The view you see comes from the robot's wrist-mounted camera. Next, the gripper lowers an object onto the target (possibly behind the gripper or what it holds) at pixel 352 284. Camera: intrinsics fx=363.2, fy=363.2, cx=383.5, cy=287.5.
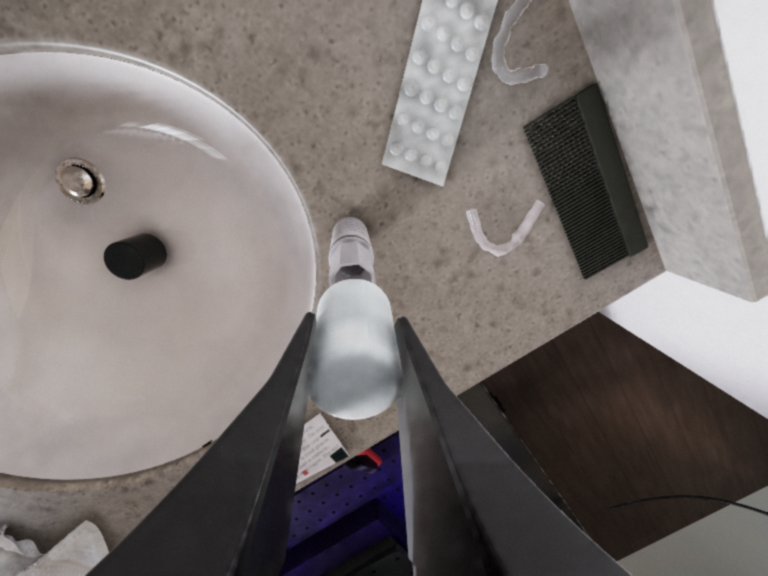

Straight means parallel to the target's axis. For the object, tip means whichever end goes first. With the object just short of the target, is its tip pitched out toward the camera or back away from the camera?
Out toward the camera
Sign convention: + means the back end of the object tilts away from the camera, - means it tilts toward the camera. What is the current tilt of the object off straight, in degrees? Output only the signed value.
+6.8
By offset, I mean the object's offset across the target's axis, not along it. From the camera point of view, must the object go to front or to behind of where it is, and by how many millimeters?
To behind, 0.9 mm
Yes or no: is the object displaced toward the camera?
Yes
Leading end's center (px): [354, 309]
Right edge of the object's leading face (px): [389, 307]
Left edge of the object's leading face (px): [318, 310]
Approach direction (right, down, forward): [-0.10, -0.35, 0.93]
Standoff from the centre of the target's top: 3.22 cm
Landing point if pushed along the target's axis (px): [353, 283]
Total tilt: 6.9 degrees
